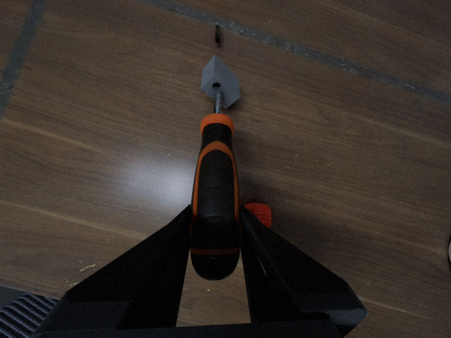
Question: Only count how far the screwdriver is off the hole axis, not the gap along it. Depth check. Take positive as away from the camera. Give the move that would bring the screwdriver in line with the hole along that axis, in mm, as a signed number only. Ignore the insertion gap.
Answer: -2.1
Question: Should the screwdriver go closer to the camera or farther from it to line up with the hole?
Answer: Closer
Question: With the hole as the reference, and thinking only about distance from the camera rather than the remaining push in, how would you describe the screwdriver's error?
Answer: Further from the camera than the target
